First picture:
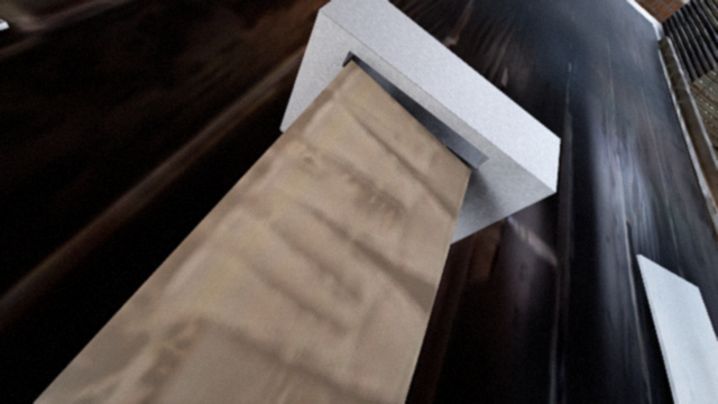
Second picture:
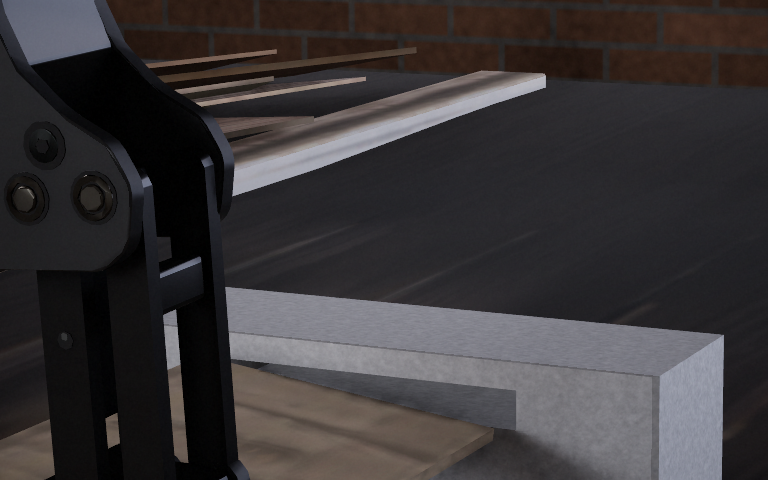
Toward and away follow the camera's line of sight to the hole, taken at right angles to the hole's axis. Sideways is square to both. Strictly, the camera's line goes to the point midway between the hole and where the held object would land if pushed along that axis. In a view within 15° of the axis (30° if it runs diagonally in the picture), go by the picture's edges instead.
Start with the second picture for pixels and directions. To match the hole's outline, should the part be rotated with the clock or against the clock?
against
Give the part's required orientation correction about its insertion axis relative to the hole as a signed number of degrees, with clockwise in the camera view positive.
-7°
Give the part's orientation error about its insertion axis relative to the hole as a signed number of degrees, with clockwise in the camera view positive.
7°
